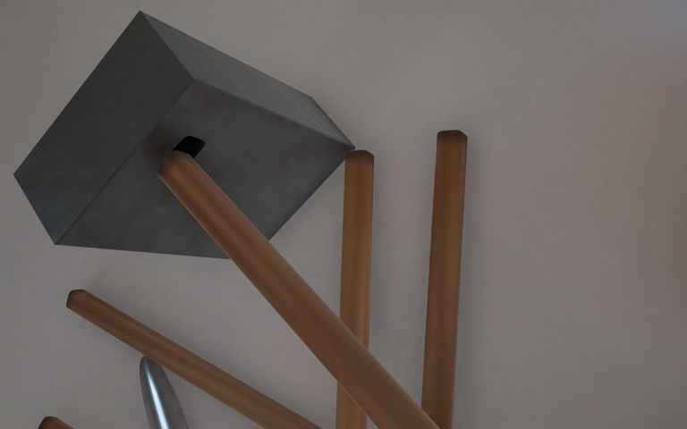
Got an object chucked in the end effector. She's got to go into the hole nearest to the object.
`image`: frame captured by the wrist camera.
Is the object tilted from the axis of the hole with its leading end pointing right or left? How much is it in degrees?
Left, 5°

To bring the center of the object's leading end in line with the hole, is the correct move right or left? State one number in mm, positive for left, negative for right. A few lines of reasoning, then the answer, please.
Leading end at [171, 162], hole at [186, 150]
Gap along the axis ≈ 2.2 mm
Pushed straight in, it lands at [166, 156]
Its miss has a component of 19.1 px left
Scale that way ≈ 4.3 px/mm
Offset = 19.1 / 4.3 = 4.4 mm
So: -4.4

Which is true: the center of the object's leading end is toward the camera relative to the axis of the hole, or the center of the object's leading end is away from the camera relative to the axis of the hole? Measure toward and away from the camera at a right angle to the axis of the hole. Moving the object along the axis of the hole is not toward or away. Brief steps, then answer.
Leading end at [171, 162], hole at [186, 150]
Gap along the axis ≈ 2.2 mm
Pushed straight in, it lands at [166, 156]
Its miss has a component of 6.7 px toward the camera
Scale that way ≈ 2.48 px/mm
Offset = 6.7 / 2.48 = 2.7 mm
So: Toward
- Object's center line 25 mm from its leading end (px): [236, 234]
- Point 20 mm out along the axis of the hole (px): [230, 210]
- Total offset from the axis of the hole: 5.2 mm
